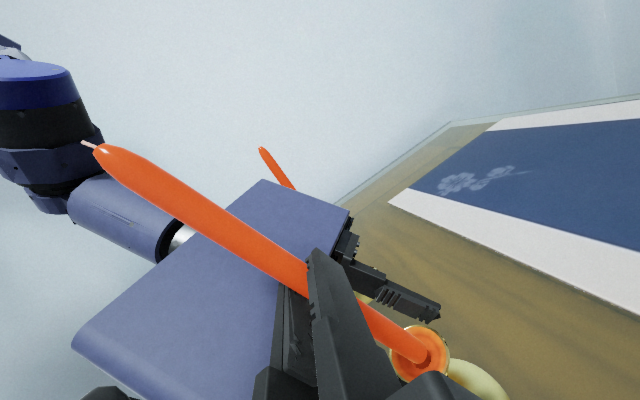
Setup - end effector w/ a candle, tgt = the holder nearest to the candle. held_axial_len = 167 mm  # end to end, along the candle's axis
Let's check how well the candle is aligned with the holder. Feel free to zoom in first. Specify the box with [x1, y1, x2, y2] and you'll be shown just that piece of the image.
[360, 270, 490, 400]
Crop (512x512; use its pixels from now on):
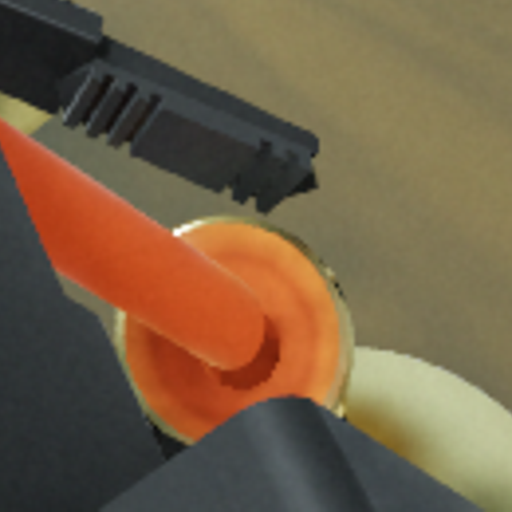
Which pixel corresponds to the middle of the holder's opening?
(224, 324)
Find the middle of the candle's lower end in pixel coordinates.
(228, 322)
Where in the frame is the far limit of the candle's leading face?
(202, 286)
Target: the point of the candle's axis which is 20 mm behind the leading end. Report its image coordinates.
(143, 268)
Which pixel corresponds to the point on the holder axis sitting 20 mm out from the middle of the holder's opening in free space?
(166, 242)
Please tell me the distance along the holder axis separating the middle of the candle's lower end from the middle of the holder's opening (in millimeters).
10.6 mm
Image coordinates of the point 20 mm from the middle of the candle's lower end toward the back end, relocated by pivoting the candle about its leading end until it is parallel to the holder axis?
(166, 233)
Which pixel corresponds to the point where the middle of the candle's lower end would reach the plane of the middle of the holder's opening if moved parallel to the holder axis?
(259, 366)
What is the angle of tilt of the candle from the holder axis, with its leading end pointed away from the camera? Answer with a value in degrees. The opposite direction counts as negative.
4
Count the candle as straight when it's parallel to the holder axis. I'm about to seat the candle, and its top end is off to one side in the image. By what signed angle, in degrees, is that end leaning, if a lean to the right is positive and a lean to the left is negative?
-15°
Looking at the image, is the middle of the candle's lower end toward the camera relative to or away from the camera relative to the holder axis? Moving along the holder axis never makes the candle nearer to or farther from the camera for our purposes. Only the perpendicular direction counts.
Toward
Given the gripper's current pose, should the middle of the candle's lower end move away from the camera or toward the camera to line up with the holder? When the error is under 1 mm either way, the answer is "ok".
Away
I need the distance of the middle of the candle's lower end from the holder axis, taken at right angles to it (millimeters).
7.4 mm
